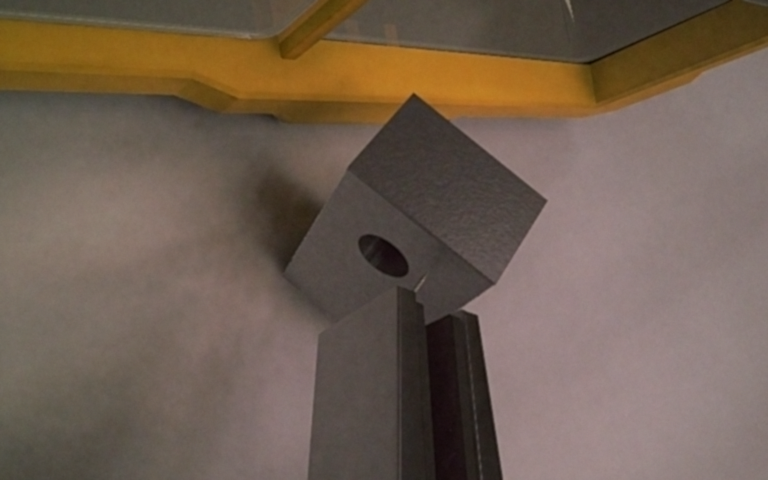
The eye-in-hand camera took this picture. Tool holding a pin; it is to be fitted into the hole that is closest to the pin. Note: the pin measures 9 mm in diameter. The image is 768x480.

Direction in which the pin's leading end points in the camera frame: [0.55, -0.70, 0.45]
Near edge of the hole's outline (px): [391, 243]
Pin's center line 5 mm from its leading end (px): [415, 289]
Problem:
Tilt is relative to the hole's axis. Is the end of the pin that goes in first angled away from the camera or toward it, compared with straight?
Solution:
toward
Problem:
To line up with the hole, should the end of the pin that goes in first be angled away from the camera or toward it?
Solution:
away
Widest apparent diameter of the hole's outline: 60 px
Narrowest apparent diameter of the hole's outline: 30 px
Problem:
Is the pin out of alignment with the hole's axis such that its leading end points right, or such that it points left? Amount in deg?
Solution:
Right, 1°
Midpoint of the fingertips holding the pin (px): [396, 329]
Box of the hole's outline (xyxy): [357, 234, 409, 277]
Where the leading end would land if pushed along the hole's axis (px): [429, 269]
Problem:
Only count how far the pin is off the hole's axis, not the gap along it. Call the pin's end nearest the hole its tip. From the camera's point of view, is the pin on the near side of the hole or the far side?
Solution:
The near side.
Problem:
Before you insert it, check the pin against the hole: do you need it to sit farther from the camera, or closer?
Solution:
Farther
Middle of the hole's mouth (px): [383, 256]
